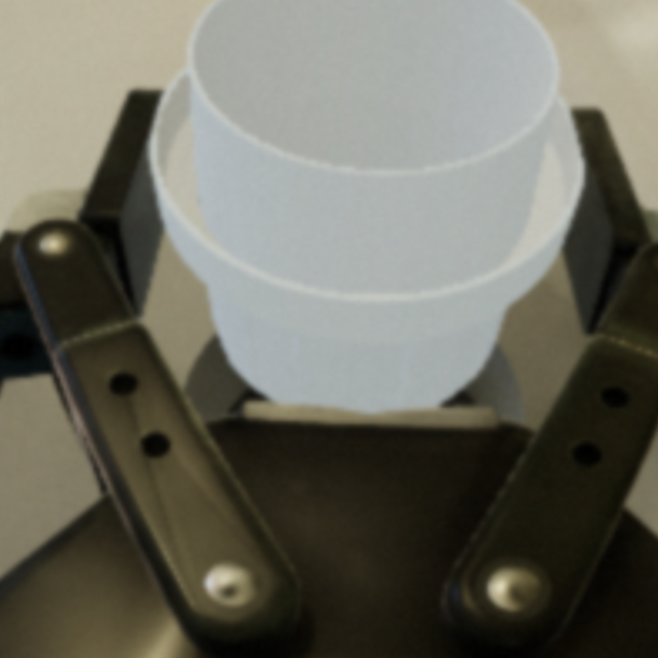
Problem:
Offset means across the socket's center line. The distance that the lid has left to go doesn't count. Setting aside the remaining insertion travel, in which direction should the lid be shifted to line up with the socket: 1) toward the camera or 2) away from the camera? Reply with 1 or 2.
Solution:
1
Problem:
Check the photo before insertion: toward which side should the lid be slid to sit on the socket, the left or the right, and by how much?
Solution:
The left, 2.1 mm
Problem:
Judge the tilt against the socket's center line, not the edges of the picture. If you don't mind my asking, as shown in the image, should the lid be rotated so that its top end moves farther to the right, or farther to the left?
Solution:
Its top end should move 4° farther to the left.
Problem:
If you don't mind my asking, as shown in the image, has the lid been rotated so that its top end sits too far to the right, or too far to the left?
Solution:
Its top end sits 4° too far to the right.
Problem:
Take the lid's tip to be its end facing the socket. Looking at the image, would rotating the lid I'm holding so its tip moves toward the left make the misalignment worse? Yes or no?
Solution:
Yes
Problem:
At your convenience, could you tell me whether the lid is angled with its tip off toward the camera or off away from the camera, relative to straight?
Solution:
Toward
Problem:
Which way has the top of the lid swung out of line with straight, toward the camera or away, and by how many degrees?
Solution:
Away from the camera, 6°
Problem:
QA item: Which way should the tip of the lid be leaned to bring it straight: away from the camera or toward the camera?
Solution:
The tip should be leaned 6° away from the camera.
